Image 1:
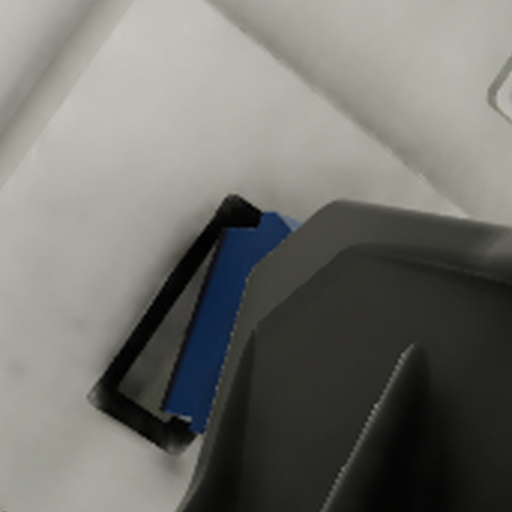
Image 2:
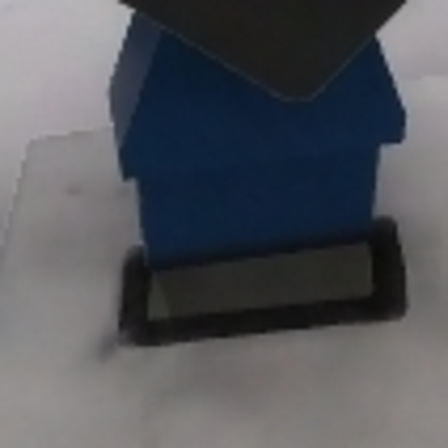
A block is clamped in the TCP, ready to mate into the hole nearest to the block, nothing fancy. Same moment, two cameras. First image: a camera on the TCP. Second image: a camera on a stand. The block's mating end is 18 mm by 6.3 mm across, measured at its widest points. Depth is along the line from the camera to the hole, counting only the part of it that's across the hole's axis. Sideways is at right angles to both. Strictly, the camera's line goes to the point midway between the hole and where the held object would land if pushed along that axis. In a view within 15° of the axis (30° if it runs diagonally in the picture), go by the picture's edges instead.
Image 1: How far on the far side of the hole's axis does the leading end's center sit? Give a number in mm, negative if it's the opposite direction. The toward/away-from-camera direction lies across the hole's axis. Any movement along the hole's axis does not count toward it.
-0.5
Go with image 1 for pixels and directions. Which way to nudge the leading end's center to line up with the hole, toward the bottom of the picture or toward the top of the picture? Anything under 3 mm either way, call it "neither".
neither
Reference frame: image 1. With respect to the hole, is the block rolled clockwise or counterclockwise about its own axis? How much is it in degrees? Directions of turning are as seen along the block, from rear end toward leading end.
counterclockwise, 12 degrees
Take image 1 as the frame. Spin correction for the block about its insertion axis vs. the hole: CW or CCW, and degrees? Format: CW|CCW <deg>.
CW 12
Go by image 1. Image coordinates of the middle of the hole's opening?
[200, 324]
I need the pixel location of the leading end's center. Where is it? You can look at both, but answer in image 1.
[219, 329]
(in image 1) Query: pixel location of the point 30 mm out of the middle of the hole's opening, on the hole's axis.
[352, 412]
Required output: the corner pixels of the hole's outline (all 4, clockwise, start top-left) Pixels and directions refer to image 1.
[229, 221], [283, 261], [170, 427], [114, 389]
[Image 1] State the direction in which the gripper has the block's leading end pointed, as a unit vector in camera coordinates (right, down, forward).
[-0.44, -0.01, 0.90]
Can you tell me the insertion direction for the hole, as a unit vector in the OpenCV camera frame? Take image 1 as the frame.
[-0.43, -0.20, 0.88]
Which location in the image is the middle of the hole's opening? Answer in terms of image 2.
[256, 276]
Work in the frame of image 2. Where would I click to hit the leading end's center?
[252, 233]
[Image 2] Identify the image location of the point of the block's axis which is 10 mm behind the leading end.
[251, 128]
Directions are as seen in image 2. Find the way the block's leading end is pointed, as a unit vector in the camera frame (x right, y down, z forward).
[0.07, 0.72, 0.69]
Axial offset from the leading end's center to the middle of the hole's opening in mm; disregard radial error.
4.5 mm
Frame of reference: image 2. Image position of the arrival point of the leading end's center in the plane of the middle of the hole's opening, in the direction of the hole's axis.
[261, 271]
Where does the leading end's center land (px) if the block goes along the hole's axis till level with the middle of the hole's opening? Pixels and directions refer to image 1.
[198, 317]
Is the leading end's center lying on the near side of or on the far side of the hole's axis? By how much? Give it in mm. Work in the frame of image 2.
far side, 0.5 mm
